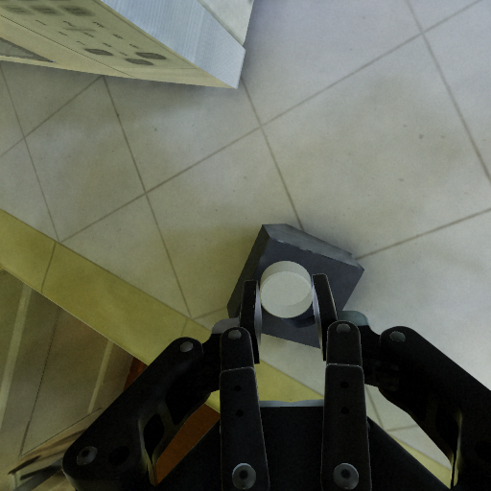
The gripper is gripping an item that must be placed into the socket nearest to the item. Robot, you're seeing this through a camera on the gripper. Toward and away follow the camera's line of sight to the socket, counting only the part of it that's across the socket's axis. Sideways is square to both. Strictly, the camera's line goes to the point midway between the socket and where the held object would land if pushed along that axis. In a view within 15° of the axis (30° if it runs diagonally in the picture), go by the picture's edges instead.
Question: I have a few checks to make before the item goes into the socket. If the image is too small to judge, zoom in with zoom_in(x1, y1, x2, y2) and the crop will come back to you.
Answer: zoom_in(200, 210, 390, 400)
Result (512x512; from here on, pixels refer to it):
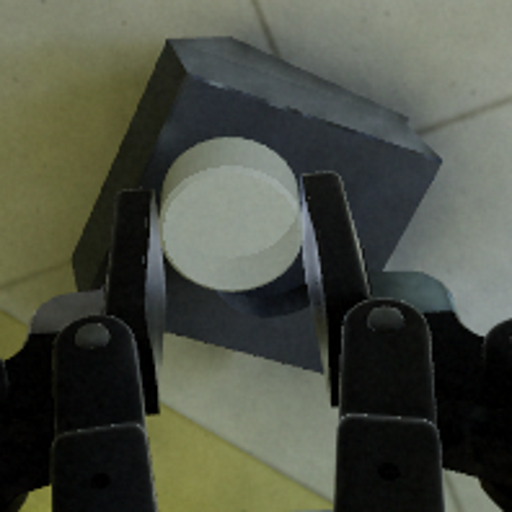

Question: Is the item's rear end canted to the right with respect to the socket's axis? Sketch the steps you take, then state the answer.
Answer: Leading end at [229, 199]
10 mm back along its center line: [230, 224]
If it were straight, that would be at [242, 223]
The difference has a component of 11.5 px to the left
At about 5.32 px/mm, that's 11.5 / 5.32 = 2.2 mm
Its rear end leans asin(2.2 / 10) = 13° that way, so its leading end points to the right
Answer: No

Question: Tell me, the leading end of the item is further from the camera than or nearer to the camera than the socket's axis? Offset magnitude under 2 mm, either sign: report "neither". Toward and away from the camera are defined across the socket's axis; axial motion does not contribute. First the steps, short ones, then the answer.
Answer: Leading end at [229, 199], socket at [278, 257]
Gap along the axis ≈ 6.1 mm
Pushed straight in, it lands at [222, 185]
Its miss has a component of 90.2 px nearer to the camera
Scale that way ≈ 4.1 px/mm
Offset = 90.2 / 4.1 = 22.0 mm
Answer: Nearer

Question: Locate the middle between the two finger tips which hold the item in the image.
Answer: [230, 223]

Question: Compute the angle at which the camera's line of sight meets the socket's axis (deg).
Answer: 36°

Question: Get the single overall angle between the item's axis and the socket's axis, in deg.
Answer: 13°
